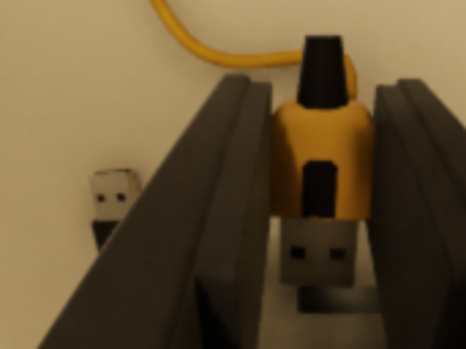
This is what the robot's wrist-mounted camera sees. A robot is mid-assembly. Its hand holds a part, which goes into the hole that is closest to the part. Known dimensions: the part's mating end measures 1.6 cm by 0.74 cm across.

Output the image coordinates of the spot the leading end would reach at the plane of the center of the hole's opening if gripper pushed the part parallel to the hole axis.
(317, 291)
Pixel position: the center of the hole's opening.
(349, 299)
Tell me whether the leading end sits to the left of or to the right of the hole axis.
Left
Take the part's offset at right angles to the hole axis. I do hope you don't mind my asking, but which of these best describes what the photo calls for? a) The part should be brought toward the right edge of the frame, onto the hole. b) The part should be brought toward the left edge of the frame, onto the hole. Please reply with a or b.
a
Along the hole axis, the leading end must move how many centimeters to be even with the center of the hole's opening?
0.22 cm
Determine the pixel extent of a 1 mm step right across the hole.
6.3
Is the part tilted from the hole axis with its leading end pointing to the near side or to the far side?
Far side
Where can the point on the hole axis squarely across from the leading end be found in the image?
(350, 287)
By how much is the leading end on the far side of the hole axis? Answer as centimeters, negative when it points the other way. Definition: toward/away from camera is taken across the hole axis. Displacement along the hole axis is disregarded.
0.26
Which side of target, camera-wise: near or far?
Far.
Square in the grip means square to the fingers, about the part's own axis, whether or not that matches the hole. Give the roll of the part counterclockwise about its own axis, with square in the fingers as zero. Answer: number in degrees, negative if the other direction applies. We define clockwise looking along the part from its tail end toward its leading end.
-5.5
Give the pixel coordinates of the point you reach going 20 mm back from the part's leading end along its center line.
(321, 164)
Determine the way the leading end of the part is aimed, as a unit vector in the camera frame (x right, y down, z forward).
[0.00, 0.99, 0.17]
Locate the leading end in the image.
(317, 279)
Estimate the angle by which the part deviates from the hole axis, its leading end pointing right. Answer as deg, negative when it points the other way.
-1.8
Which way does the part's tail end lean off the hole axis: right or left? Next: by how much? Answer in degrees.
Right, 1.8°
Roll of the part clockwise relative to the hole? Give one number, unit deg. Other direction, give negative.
1.8
